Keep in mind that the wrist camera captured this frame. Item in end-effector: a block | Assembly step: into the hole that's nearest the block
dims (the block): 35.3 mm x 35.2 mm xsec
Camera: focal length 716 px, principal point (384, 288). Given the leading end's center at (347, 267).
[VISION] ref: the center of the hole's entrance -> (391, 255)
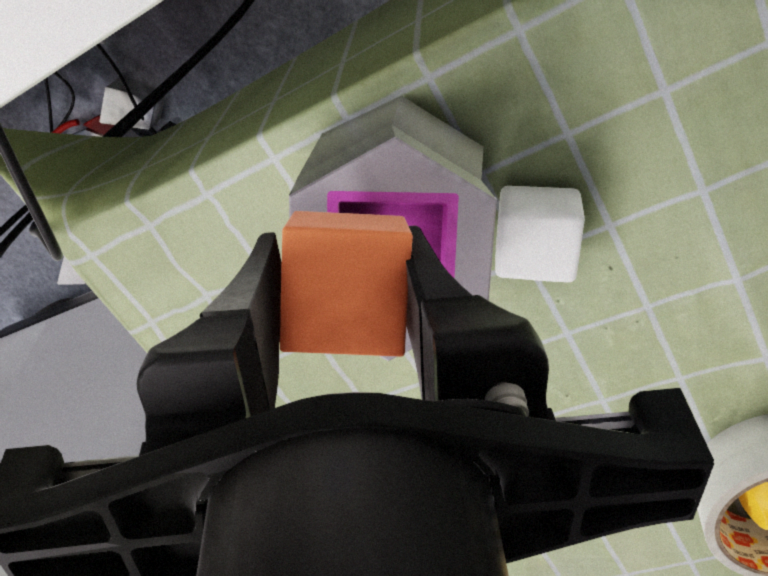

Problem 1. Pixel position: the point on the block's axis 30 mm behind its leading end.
(346, 289)
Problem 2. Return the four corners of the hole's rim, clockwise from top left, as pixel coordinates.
(337, 201), (448, 203), (442, 306), (337, 305)
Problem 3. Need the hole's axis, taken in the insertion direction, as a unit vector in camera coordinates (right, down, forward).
[-0.03, -0.33, 0.94]
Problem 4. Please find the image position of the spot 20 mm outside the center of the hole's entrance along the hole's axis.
(393, 273)
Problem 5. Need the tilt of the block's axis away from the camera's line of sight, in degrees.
11.7°
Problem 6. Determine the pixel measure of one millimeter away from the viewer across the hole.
2.8
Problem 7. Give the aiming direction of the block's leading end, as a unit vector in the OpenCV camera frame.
[-0.04, -0.23, 0.97]
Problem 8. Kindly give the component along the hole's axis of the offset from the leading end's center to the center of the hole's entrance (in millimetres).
19.4 mm
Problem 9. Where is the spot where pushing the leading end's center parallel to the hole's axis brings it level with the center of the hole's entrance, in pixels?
(348, 250)
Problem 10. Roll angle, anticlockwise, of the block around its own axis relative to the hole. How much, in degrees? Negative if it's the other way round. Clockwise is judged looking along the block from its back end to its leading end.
-1.8
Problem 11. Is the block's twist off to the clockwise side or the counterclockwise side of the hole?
clockwise
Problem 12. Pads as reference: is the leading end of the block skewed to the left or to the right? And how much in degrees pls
right, 0.2°
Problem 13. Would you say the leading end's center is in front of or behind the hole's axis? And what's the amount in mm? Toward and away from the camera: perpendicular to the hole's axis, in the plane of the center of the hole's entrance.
in front, 2.1 mm
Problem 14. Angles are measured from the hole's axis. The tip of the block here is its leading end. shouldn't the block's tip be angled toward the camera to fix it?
yes
